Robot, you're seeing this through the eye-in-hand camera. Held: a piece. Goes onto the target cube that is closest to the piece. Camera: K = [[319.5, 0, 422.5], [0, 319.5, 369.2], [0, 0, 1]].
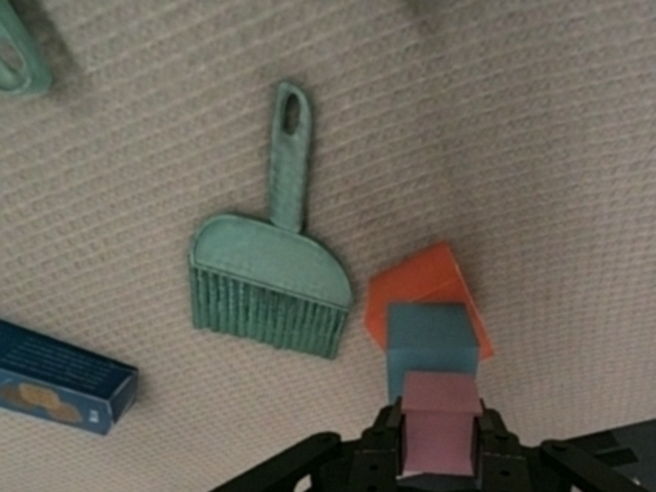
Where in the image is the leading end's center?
(439, 401)
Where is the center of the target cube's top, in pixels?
(431, 383)
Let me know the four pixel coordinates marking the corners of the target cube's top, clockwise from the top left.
(384, 348), (481, 346), (470, 412), (389, 415)
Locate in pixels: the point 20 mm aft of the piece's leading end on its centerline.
(438, 423)
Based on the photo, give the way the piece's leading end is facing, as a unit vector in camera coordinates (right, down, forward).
[0.06, -0.44, 0.90]
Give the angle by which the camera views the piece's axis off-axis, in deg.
32°
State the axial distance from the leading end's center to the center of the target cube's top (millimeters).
15.0 mm
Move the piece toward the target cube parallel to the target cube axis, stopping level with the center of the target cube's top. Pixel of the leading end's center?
(436, 382)
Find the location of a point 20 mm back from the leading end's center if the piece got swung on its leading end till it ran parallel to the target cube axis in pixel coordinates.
(443, 430)
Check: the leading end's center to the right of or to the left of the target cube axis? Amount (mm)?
right, 2.6 mm
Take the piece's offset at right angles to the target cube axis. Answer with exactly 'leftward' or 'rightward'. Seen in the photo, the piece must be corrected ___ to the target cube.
leftward
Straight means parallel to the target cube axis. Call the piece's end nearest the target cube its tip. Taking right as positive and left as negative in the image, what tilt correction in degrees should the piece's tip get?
-5°
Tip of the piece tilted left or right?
Right
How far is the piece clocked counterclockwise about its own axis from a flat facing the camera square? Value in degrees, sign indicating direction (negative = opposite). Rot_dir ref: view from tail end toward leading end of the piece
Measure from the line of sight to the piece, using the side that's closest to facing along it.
0
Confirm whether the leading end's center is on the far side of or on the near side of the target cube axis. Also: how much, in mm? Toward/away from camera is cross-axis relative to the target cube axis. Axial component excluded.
near side, 0.2 mm
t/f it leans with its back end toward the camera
true
